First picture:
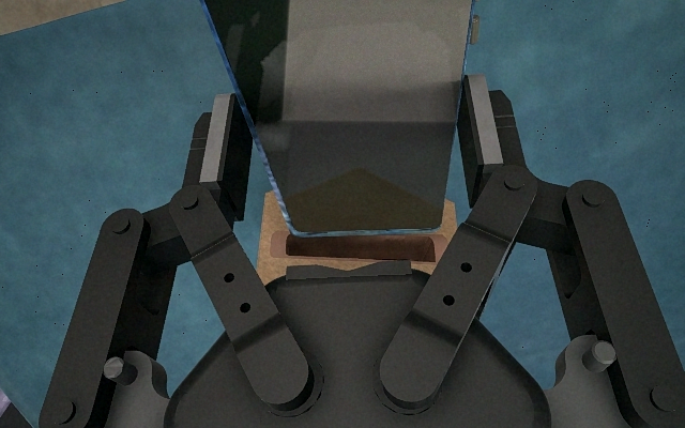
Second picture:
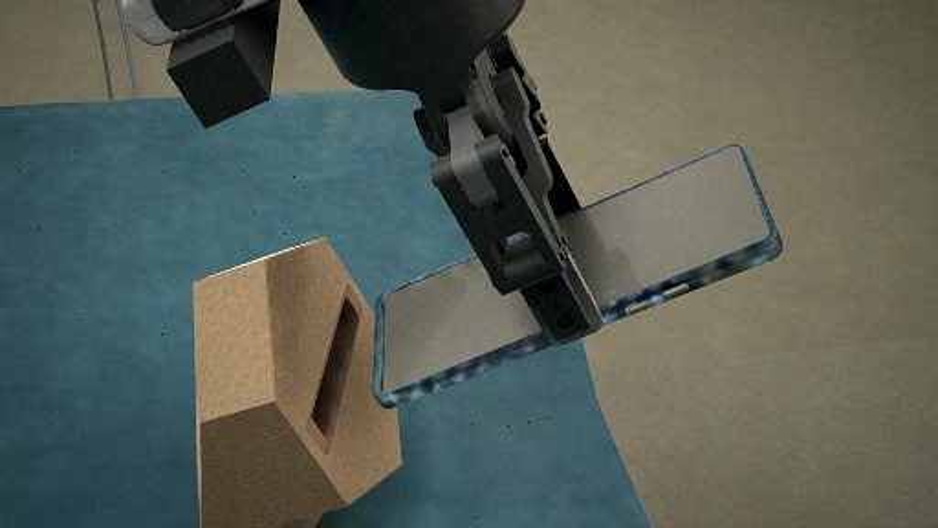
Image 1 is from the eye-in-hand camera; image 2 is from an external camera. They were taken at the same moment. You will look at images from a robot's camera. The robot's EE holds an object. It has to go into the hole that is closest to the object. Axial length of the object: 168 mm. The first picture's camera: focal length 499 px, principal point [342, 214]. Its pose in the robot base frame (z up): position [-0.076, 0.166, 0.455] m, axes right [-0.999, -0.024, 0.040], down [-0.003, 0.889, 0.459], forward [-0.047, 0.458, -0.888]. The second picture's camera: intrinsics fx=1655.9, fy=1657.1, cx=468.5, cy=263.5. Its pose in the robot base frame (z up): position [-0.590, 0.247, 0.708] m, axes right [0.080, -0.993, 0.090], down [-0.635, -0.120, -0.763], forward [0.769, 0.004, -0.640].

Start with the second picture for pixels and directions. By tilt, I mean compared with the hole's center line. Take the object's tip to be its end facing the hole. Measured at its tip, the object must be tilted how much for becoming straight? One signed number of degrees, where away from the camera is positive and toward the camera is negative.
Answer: +7°
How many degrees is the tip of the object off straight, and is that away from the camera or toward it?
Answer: 7°, toward the camera
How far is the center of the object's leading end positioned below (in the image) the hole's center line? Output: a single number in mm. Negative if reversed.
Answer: -0.6
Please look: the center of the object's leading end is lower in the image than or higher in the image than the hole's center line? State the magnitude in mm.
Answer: 0.6 mm higher
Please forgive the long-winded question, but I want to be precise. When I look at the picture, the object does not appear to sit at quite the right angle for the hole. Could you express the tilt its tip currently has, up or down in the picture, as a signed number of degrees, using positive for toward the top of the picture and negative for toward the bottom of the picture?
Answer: -6°
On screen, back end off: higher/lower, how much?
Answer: Higher, 6°
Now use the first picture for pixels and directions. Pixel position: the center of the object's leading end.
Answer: [364, 228]
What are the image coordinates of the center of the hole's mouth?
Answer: [360, 245]
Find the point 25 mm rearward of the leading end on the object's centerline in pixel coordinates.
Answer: [361, 200]
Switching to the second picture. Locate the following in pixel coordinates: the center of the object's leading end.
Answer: [377, 353]
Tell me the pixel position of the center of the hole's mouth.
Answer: [337, 366]
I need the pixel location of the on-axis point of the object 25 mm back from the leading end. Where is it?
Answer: [432, 330]
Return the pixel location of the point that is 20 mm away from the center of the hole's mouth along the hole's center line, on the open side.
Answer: [380, 353]
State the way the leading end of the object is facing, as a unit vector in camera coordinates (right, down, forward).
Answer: [-0.90, 0.38, 0.23]
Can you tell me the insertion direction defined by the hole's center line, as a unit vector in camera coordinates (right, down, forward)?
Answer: [-0.89, 0.28, 0.35]
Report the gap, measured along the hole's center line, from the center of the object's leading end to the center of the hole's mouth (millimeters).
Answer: 18.9
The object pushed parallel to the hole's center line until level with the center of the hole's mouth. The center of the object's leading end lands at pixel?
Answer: [337, 365]
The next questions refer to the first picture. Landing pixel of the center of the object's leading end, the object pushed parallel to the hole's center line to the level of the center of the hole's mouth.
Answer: [360, 246]
